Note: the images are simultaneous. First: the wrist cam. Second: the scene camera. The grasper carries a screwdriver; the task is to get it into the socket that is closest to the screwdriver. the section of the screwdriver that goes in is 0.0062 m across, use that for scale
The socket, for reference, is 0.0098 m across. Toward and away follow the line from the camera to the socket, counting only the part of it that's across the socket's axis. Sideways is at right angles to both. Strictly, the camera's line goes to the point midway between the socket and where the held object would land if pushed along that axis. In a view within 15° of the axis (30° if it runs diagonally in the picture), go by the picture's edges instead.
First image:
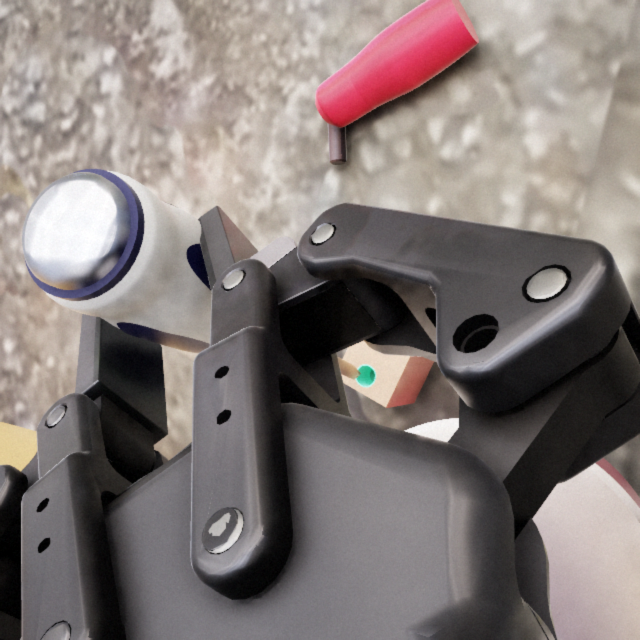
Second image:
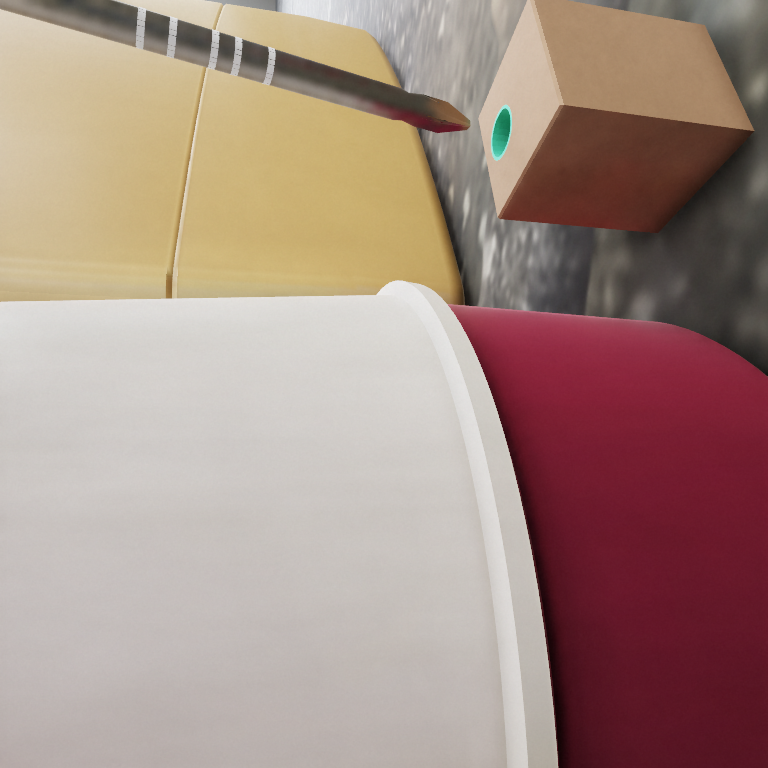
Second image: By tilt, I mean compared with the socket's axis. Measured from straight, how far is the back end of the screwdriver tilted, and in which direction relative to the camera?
10°, toward the camera
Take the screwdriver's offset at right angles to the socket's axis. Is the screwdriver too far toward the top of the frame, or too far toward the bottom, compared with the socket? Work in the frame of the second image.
Too far toward the top
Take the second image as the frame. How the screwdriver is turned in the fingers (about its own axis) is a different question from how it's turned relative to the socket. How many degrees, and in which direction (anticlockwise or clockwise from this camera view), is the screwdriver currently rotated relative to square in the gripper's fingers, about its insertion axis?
11°, anticlockwise
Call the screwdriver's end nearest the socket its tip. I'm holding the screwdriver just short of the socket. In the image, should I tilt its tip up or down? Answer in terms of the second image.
Up
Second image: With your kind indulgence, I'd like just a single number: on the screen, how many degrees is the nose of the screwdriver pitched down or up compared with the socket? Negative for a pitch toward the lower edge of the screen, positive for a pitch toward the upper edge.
-7°
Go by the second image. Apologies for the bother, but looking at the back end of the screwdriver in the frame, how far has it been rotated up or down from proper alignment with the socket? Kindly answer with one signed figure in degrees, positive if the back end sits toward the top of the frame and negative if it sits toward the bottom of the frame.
+7°
